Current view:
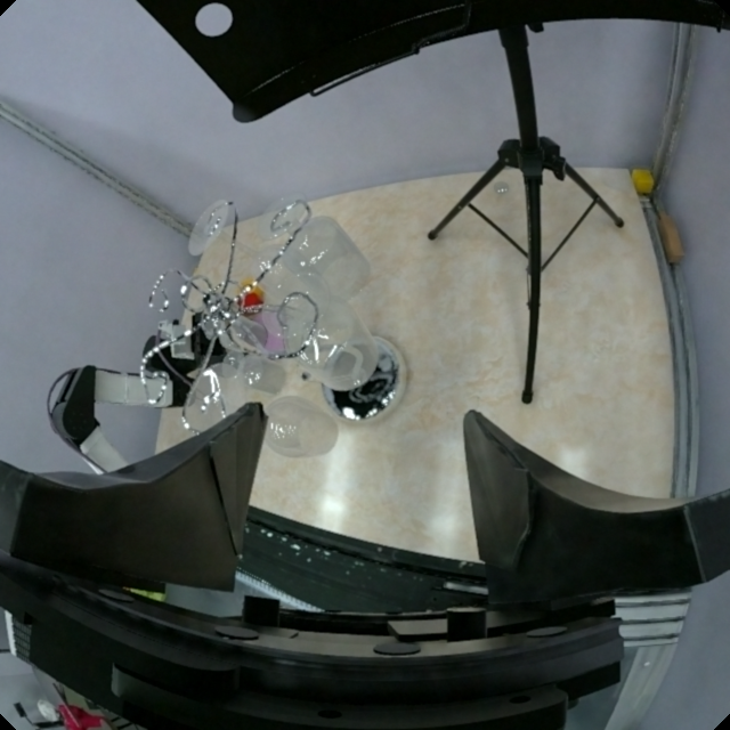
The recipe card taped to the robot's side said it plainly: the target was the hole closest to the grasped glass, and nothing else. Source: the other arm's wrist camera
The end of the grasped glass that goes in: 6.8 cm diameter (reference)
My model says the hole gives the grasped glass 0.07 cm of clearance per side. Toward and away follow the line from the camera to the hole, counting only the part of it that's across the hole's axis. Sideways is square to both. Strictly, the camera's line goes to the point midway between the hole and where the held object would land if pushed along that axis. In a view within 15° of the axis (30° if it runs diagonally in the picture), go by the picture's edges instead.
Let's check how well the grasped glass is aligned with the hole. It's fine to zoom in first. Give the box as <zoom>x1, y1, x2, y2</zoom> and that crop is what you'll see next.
<zoom>180, 290, 300, 410</zoom>
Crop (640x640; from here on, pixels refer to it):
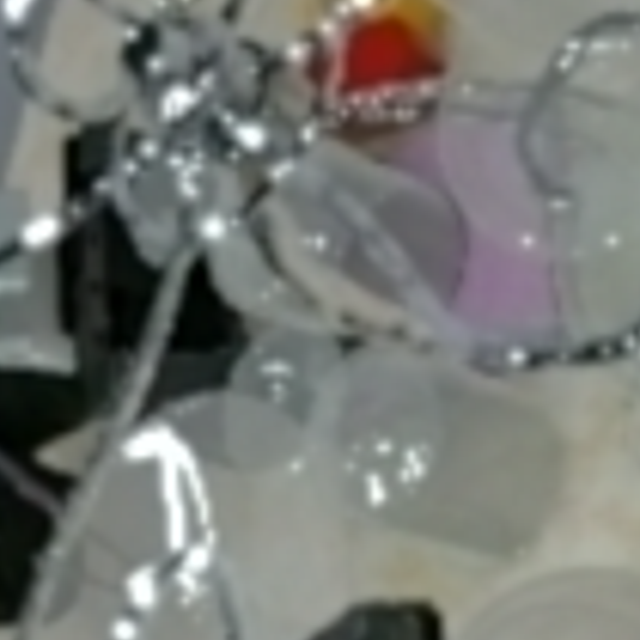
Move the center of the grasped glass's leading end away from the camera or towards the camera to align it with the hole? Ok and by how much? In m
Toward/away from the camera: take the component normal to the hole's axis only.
Unclear from this view: probably between 0.012 m towards and 0.003 m away. I'd look again from closer, or from another side.
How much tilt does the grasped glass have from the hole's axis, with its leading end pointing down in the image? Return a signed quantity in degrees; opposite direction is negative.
-3
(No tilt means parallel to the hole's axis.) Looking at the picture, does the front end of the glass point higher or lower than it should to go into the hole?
higher
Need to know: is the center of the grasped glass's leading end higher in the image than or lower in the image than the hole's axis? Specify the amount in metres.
Unclear from this view: probably between 0.002 m higher and 0.008 m lower. I'd look again from closer, or from another side.
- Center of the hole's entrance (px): (399, 268)
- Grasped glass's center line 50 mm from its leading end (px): (306, 233)
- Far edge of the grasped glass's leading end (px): (344, 243)
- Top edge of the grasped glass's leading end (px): (431, 187)
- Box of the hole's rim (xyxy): [336, 184, 467, 354]
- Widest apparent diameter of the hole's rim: 179 px
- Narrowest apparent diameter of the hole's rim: 119 px
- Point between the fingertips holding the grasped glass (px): (381, 245)
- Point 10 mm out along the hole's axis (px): (382, 260)
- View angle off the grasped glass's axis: 46 degrees
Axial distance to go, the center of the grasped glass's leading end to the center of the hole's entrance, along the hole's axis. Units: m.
Can't tell exactly from this far: roughly 0.000 to 0.029 m. A closer look would settle it.
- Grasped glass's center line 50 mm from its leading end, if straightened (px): (308, 226)
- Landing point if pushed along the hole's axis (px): (400, 269)
